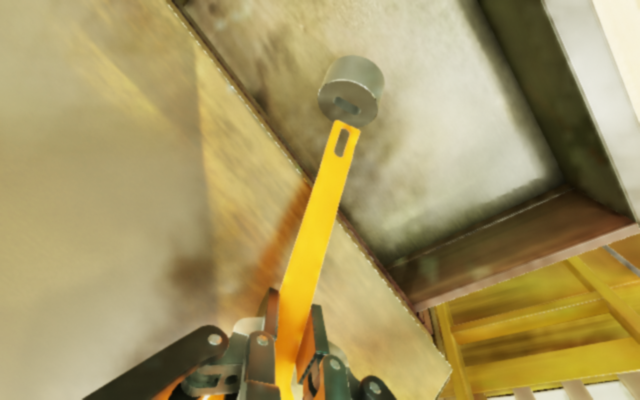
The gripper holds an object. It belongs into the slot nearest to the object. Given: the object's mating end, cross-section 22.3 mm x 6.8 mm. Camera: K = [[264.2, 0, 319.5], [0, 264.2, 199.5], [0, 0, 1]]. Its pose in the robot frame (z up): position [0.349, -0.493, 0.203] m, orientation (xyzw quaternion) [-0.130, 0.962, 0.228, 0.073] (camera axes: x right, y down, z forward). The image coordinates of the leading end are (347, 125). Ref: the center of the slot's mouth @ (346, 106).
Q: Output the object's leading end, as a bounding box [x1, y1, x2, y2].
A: [335, 118, 360, 132]

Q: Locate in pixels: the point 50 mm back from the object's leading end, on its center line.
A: (331, 178)

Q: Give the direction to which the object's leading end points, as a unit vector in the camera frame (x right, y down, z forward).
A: [0.28, -0.87, 0.41]

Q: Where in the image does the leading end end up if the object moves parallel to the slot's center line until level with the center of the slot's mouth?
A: (357, 94)

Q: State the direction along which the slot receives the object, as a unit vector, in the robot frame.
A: [0.00, -0.63, -0.78]

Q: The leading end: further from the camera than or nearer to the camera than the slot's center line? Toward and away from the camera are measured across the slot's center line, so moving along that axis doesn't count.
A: nearer

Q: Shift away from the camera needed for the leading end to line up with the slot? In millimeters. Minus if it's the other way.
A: 17

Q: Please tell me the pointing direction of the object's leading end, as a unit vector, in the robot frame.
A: [0.01, -0.62, -0.78]

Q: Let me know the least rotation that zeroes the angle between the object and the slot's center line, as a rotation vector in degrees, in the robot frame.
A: [-1, 1, -1]

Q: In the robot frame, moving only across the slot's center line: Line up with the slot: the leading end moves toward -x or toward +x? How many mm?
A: +x, 7 mm
